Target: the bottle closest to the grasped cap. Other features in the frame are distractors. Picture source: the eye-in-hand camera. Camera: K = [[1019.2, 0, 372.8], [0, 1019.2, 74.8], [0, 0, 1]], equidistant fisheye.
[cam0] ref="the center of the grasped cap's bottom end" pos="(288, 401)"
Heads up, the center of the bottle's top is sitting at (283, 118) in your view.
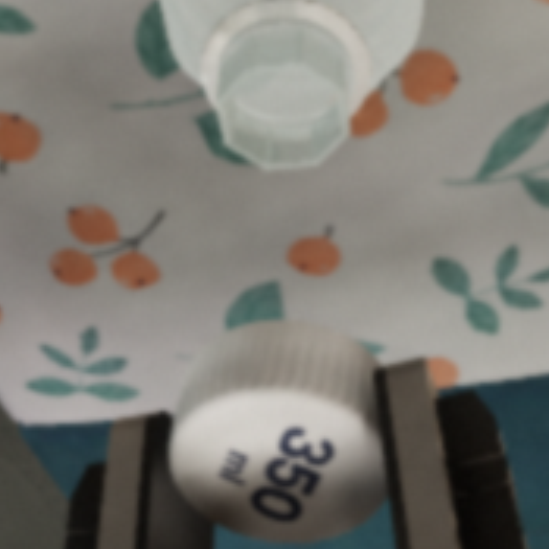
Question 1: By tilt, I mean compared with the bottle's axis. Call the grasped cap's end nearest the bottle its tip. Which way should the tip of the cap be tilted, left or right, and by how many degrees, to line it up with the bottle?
Left, 4 degrees

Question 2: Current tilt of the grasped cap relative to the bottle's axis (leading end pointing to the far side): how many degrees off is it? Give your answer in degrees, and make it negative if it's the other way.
10

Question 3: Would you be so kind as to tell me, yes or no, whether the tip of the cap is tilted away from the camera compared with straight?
Yes

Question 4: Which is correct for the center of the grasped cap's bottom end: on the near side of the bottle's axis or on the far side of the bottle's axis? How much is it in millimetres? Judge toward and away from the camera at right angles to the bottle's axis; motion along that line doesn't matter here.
6.8 mm to the far side

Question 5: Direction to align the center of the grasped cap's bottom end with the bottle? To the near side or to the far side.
near side

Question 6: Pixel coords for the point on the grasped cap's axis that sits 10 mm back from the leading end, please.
(282, 451)

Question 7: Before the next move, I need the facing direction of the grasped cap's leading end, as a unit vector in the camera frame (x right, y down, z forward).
[0.01, -0.41, 0.91]

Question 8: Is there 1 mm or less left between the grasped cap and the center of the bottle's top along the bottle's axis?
no

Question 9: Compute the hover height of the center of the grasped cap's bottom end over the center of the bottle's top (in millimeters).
56.8

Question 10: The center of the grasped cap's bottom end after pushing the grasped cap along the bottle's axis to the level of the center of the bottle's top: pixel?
(295, 149)

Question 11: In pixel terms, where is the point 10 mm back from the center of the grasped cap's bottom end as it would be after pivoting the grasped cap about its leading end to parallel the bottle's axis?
(287, 460)
